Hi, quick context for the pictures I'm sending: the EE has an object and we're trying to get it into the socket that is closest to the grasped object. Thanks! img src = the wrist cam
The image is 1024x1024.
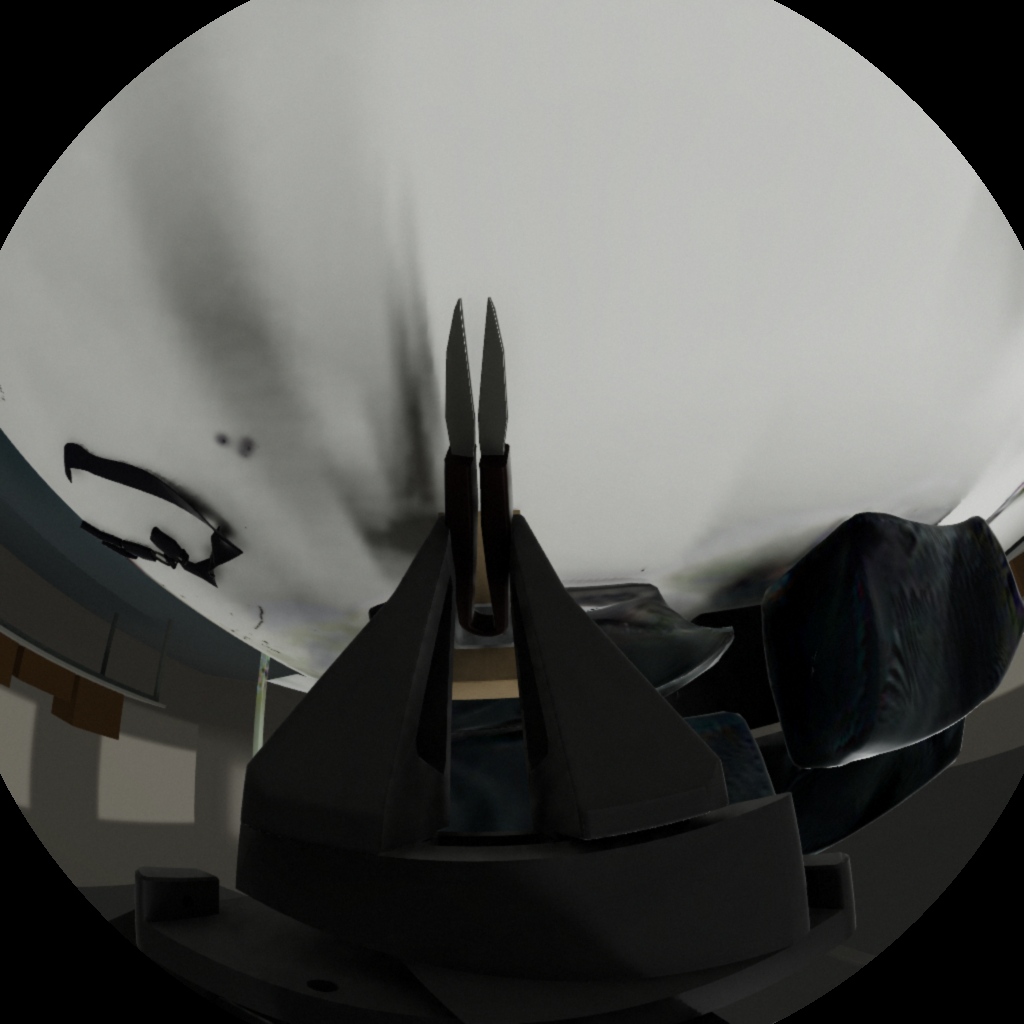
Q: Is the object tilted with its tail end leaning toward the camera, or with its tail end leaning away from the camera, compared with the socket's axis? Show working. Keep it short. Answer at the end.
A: If it were straight, the object would be seen about 19° from end-on
It's seen about 29° from end-on
Its tail end leans 29 - 19 = 10° away from the camera, so its leading end points toward the camera
Answer: away
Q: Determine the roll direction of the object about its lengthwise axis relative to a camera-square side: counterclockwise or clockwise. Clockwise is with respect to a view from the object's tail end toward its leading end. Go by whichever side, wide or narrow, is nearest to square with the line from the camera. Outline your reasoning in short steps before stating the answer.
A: Across its leading end, its midline runs from (472, 627) to (497, 629)
Square to the camera, that would run from (472, 629) to (497, 627)
So it's rolled about 10° clockwise
Answer: clockwise
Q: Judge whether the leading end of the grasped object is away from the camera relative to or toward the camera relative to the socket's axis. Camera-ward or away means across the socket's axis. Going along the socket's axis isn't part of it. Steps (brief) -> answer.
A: Leading end at (485, 628), socket at (484, 625)
Gap along the axis ≈ 3.7 mm
Pushed straight in, it lands at (485, 631)
Its miss has a component of 6.2 px toward the camera
Scale that way ≈ 2.62 px/mm
Offset = 6.2 / 2.62 = 2.4 mm
Answer: toward
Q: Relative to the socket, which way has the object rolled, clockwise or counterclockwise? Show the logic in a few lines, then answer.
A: Across its leading end, its midline runs from (472, 627) to (497, 629)
Matched to the socket, that would run from (472, 628) to (497, 627)
So it's rolled about 9° clockwise
Answer: clockwise
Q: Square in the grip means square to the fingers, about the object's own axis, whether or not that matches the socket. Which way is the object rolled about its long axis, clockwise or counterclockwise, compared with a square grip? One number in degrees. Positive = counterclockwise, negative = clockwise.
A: -8
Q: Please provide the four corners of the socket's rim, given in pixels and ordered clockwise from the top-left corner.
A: (454, 607), (513, 605), (516, 643), (454, 645)
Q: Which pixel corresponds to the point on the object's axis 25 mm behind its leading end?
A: (482, 587)
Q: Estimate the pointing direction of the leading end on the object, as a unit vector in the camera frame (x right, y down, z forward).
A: [-0.03, 0.72, 0.69]
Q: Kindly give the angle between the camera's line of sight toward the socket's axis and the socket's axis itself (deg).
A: 19
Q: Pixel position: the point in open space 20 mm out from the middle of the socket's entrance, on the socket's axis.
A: (483, 604)
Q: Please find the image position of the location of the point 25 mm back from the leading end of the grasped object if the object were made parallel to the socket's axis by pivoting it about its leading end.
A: (482, 600)
